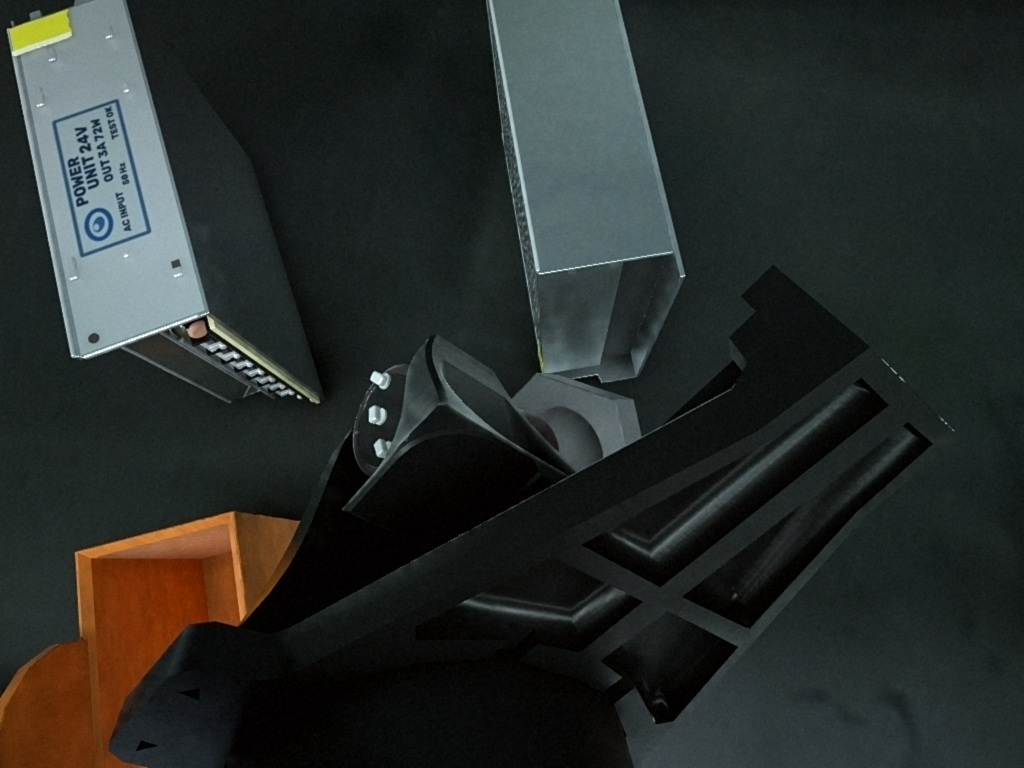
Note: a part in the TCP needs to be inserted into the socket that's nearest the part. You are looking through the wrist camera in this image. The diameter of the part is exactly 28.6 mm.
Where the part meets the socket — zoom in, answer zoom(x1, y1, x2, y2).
zoom(300, 280, 680, 660)
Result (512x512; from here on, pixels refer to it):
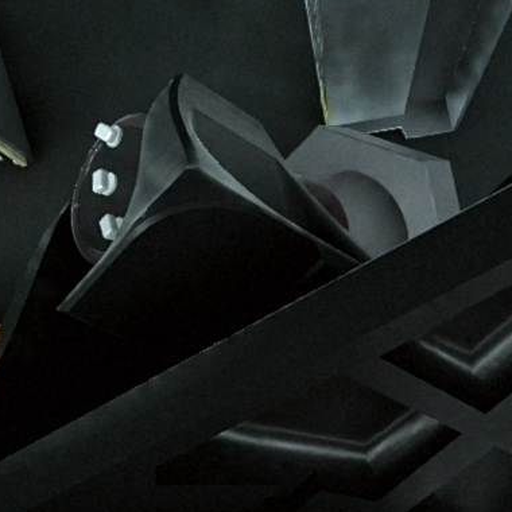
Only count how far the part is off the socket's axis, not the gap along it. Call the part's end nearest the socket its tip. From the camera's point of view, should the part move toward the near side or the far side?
Toward the near side.
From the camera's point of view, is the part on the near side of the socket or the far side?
The far side.
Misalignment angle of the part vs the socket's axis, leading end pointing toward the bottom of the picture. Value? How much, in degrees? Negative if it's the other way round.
18
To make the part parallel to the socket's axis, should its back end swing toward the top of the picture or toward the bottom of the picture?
down
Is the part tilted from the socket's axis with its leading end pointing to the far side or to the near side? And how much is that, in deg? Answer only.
12 degrees to the near side
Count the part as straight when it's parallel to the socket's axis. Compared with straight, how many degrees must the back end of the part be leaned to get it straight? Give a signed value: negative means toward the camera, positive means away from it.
-12°
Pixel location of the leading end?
(300, 246)
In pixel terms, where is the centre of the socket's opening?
(340, 242)
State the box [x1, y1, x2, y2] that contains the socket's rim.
[276, 168, 409, 315]
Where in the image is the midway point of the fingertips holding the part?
(155, 173)
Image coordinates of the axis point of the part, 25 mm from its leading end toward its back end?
(217, 220)
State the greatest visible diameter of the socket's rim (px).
148
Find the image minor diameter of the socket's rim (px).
131
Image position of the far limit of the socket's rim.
(277, 252)
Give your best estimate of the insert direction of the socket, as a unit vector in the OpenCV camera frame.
[0.49, 0.03, 0.87]
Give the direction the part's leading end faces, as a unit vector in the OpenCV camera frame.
[0.67, 0.30, 0.68]
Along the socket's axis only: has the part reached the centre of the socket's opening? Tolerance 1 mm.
no
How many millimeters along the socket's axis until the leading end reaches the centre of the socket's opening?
13 mm
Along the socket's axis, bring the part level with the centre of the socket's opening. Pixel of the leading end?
(327, 242)
